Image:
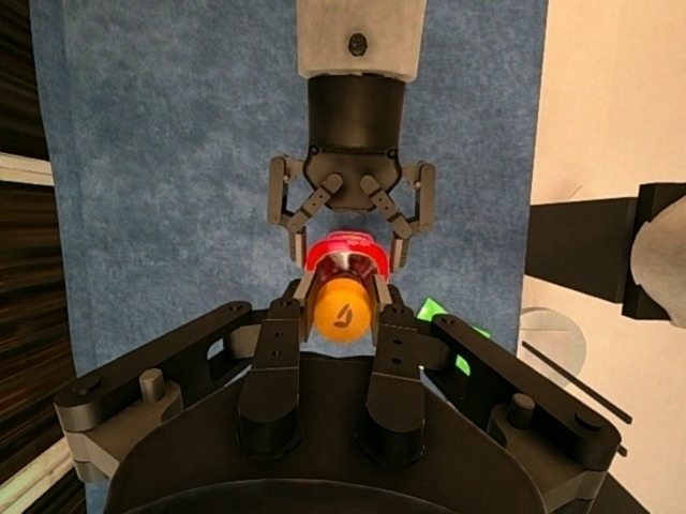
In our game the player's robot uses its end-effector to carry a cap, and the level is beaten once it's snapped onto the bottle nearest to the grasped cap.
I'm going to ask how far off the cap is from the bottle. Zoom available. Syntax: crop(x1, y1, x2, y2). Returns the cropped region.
crop(300, 240, 410, 350)
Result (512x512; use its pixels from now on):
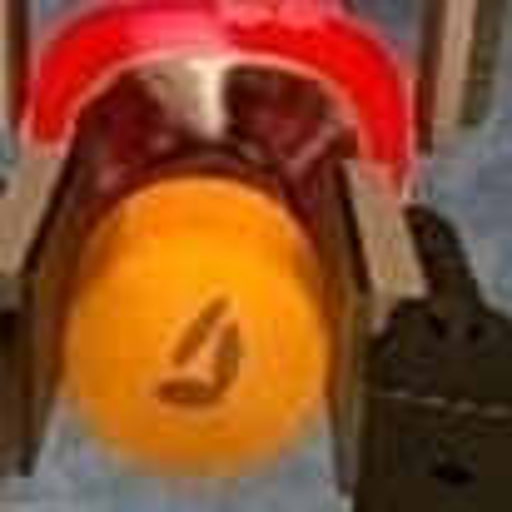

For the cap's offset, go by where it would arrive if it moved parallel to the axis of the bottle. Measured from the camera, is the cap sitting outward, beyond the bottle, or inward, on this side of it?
Outward

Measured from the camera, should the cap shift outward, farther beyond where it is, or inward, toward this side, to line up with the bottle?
Inward

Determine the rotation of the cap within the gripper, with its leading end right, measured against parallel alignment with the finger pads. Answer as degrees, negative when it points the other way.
-1

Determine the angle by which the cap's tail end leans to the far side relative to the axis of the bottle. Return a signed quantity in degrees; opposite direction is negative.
8

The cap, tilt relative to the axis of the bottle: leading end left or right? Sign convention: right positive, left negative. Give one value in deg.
-2
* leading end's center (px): (199, 293)
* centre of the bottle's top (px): (204, 268)
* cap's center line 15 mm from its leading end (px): (196, 350)
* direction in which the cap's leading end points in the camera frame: [0.02, -0.27, 0.96]
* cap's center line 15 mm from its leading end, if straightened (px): (194, 332)
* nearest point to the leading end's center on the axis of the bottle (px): (203, 277)
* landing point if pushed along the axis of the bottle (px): (200, 283)
